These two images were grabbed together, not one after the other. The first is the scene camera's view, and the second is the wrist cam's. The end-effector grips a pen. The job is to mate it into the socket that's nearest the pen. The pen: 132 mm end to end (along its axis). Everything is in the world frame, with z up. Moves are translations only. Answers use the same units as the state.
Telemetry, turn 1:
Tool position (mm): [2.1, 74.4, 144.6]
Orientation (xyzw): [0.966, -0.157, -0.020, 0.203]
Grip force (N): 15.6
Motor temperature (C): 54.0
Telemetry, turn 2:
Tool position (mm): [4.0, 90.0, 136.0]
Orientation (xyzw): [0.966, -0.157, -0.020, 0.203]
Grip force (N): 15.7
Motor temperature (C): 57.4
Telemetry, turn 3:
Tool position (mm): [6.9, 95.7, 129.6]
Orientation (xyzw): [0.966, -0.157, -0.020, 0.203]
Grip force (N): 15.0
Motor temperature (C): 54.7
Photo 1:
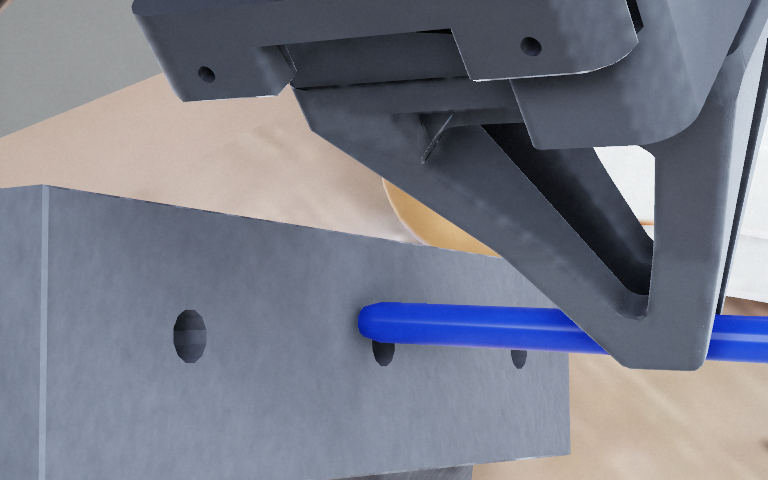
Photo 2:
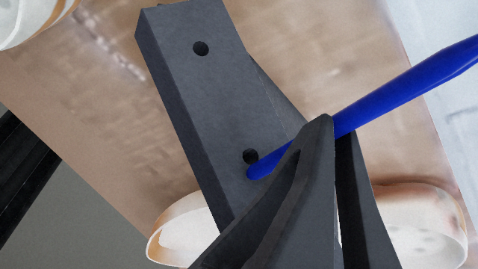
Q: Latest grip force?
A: 15.0 N

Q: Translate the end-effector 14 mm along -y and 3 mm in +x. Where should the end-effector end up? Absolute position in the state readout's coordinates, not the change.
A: [9.9, 81.7, 129.6]
